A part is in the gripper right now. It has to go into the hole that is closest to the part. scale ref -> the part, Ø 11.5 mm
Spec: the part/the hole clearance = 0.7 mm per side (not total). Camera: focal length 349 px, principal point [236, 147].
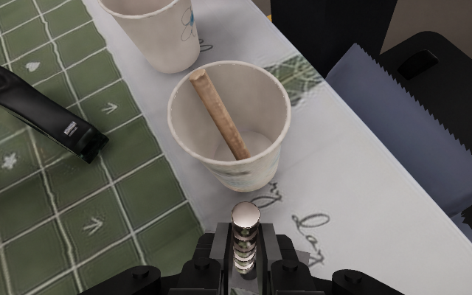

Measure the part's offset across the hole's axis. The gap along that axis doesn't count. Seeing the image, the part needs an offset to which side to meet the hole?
The right
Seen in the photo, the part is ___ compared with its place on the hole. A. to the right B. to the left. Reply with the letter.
B
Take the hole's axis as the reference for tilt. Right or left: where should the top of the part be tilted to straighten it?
left
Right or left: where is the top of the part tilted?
right
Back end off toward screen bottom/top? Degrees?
Toward screen top, 7°
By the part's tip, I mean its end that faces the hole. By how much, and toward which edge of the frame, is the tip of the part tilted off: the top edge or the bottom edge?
7° toward the bottom edge
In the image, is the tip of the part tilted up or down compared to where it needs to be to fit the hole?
down
